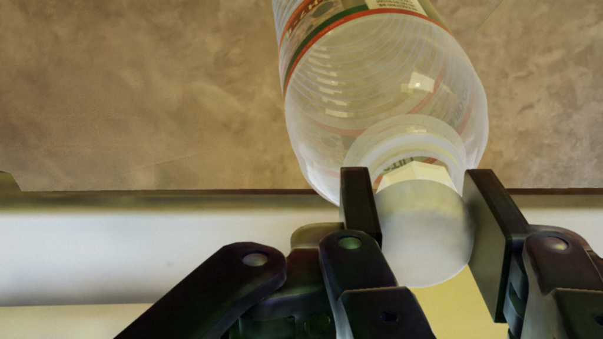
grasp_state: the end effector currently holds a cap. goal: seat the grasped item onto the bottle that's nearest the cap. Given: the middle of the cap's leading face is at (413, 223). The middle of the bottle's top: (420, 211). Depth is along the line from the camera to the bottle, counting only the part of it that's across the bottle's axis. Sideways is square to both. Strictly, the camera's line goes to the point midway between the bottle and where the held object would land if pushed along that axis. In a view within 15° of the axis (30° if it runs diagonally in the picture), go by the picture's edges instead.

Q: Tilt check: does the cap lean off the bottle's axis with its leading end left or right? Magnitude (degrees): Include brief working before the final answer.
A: Leading end at (413, 223)
10 mm back along its center line: (418, 248)
If it were straight, that would be at (422, 248)
The difference has a component of 3.6 px left
At about 4.1 px/mm, that's 3.6 / 4.1 = 0.9 mm
Its back end leans asin(0.9 / 10) = 5° that way, so its leading end points right
Final answer: right, 5 degrees
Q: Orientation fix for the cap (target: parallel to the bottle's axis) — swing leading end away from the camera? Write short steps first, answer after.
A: Leading end at (413, 223)
10 mm back along its center line: (418, 248)
If it were straight, that would be at (422, 248)
The difference has a component of 1.2 px toward the camera
At about 3.0 px/mm, that's 1.2 / 3.0 = 0.4 mm
Its back end leans asin(0.4 / 10) = 2° that way, so its leading end points away from the camera
Final answer: no
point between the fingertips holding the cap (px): (412, 202)
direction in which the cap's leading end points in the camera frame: [0.01, -0.56, 0.83]
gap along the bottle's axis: 3.7 mm
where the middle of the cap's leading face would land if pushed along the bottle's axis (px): (410, 214)
